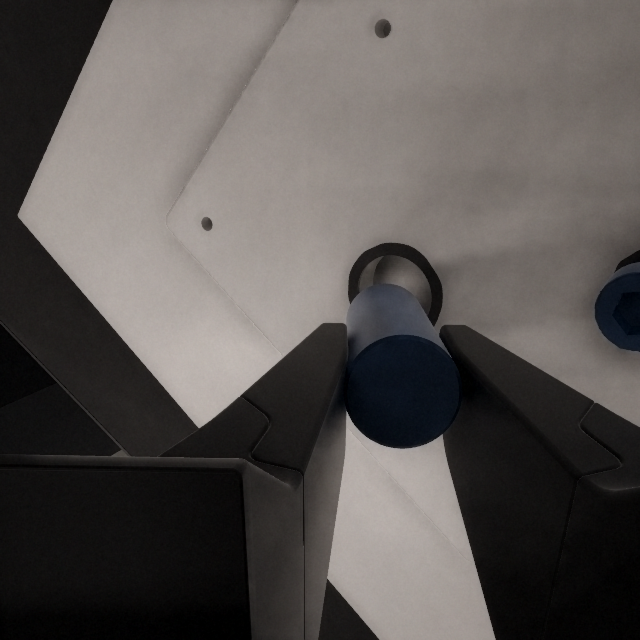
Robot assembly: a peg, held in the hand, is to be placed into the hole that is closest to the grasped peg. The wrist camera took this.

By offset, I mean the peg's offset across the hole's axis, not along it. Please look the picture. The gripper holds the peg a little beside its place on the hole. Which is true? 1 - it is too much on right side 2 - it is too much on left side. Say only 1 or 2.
1
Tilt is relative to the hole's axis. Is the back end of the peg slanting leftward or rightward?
It slants rightward.
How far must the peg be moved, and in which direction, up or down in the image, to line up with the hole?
4.0 mm up
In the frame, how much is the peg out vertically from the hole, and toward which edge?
4.0 mm, toward the bottom edge
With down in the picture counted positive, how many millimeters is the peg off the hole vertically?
4.0 mm
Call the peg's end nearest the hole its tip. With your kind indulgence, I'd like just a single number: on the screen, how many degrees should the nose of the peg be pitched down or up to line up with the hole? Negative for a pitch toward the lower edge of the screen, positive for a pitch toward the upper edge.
+8°
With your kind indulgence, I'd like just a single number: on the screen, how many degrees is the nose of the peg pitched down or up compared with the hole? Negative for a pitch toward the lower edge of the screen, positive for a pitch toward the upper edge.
-8°
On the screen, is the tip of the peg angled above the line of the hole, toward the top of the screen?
No
